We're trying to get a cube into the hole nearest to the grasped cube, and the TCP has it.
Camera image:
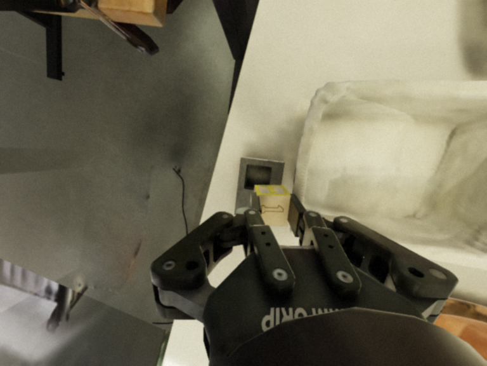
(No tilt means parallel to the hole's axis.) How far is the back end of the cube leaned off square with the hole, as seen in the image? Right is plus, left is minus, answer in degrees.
9°
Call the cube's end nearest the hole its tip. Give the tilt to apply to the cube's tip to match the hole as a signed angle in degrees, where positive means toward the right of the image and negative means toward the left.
+9°
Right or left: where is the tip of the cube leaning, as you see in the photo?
left
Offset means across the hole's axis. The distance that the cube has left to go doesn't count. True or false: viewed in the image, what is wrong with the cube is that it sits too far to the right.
True
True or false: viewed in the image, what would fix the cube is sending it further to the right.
False
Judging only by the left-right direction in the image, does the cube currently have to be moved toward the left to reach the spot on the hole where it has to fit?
Yes
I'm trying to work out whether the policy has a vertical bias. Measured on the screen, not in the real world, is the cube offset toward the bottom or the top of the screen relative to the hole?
Bottom
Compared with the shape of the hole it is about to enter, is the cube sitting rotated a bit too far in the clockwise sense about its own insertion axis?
No
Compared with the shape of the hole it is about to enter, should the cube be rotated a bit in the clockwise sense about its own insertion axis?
Yes
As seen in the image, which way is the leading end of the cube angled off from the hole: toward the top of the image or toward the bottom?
top
